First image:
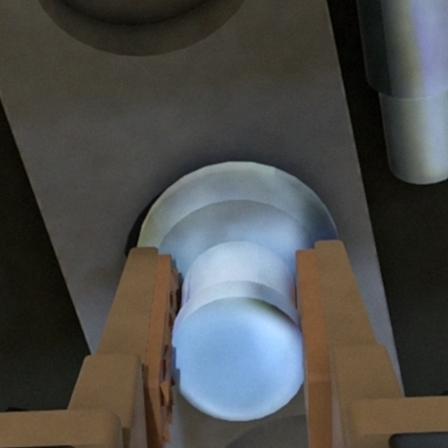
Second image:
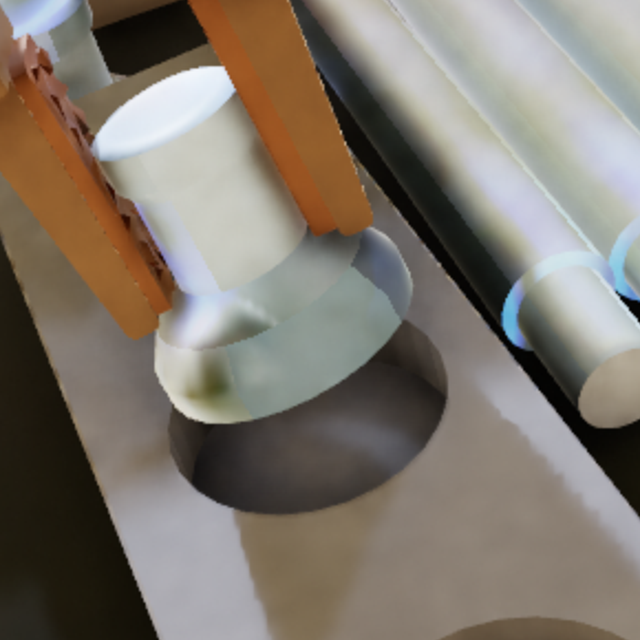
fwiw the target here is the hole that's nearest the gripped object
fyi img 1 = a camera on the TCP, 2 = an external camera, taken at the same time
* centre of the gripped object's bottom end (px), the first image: (238, 257)
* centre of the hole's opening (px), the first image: (228, 252)
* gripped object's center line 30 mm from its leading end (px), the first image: (238, 348)
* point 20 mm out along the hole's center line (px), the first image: (250, 329)
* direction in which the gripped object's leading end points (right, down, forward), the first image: [-0.01, -0.25, 0.97]
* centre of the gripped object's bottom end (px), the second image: (288, 333)
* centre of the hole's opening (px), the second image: (305, 402)
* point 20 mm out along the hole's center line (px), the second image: (266, 286)
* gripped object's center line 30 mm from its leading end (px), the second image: (176, 134)
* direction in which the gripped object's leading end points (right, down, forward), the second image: [0.44, 0.78, 0.45]
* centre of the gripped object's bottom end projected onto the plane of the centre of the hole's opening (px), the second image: (303, 376)
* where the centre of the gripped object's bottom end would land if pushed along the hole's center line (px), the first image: (230, 229)
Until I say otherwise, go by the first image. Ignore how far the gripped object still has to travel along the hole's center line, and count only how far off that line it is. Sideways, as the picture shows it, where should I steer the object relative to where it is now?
Further left
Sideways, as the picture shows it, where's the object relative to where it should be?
Too far right
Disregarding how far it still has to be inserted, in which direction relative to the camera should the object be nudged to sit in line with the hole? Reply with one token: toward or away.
away
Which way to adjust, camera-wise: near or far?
Far.
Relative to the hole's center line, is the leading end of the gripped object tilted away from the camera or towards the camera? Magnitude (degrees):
away, 14°
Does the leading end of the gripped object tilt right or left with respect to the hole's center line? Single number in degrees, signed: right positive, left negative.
7
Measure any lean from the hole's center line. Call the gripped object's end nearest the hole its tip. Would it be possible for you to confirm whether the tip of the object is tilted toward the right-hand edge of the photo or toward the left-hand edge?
It is tilted toward the right-hand edge.
